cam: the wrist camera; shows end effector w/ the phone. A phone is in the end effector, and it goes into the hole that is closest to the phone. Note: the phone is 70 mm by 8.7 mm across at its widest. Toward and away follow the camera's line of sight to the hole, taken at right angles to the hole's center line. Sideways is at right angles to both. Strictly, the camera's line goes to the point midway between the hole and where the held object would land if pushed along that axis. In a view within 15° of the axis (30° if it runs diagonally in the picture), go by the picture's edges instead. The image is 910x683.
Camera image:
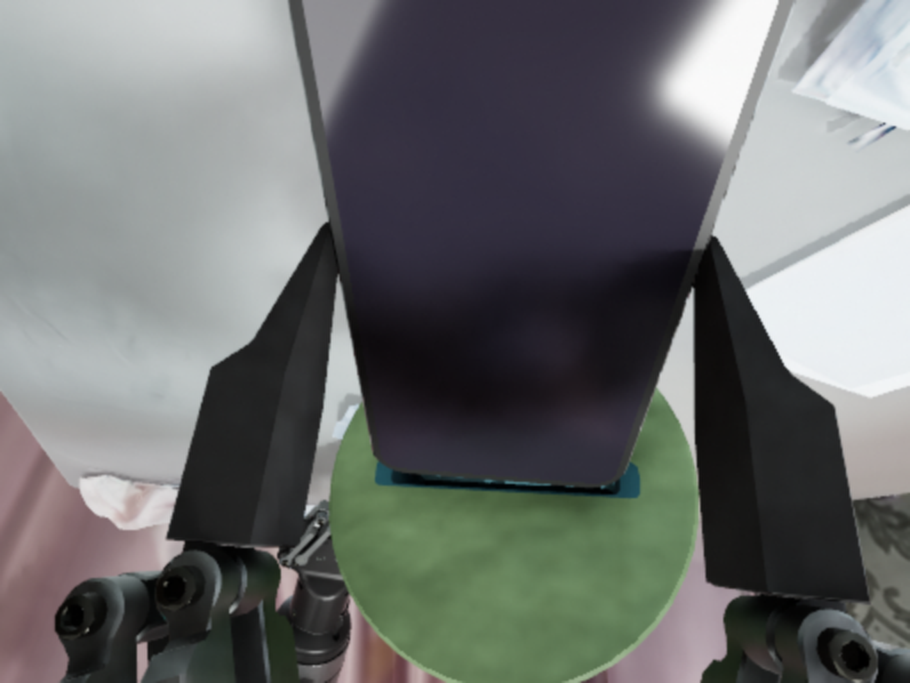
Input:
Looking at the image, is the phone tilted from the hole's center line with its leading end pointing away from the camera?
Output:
no
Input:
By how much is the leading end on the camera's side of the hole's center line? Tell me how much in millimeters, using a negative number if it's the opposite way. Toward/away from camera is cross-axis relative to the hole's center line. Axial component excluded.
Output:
1.9
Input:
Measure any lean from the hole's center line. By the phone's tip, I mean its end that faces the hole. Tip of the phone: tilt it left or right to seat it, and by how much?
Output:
Right by 18°
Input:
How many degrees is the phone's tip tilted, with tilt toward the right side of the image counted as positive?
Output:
-18°
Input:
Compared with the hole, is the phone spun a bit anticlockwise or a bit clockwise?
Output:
anticlockwise
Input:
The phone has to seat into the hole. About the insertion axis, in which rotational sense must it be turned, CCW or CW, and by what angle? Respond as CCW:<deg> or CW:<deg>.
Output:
CW:2
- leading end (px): (495, 470)
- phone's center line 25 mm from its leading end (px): (499, 413)
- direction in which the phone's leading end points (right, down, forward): [0.01, 0.75, 0.66]
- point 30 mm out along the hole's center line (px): (483, 441)
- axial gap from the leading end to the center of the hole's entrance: 10.6 mm
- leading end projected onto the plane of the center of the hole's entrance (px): (500, 480)
